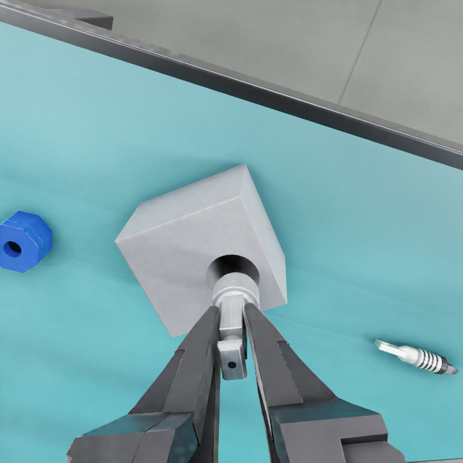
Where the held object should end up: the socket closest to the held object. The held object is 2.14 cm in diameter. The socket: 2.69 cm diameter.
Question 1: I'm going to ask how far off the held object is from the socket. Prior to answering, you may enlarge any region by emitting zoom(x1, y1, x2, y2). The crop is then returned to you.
zoom(110, 220, 330, 440)
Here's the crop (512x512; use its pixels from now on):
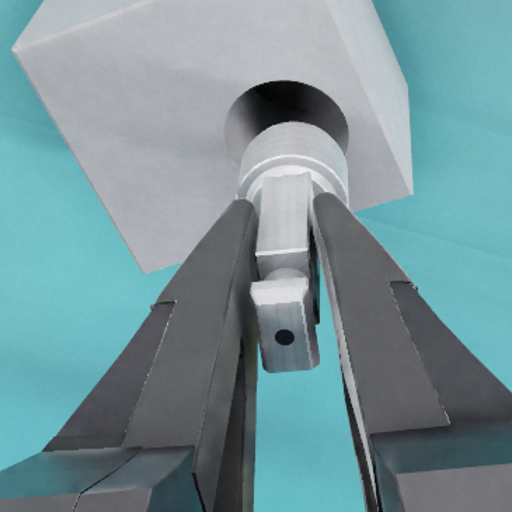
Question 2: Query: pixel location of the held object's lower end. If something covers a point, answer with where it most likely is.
(294, 164)
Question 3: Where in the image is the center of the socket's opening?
(286, 135)
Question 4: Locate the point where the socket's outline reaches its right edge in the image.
(348, 143)
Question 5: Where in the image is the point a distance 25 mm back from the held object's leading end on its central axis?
(290, 230)
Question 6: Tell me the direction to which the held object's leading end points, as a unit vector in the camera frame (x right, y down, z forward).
[0.04, -0.35, 0.94]
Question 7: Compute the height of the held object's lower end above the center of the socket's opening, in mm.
13.0
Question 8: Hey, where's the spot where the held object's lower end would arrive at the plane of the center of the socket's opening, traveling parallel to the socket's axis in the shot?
(298, 130)
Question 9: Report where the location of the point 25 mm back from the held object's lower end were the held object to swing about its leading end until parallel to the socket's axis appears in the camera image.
(284, 241)
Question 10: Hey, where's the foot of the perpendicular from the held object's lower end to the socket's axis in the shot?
(281, 169)
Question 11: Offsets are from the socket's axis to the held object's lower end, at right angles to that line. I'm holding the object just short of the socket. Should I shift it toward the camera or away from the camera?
I should shift it away from the camera.
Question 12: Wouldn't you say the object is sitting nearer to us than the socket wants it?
Yes
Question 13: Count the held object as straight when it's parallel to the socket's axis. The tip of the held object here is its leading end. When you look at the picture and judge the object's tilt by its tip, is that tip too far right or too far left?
The tip is too far left.
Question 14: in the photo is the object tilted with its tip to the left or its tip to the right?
left
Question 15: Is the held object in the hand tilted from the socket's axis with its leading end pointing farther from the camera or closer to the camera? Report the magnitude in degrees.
6° farther
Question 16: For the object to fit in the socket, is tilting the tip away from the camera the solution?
No
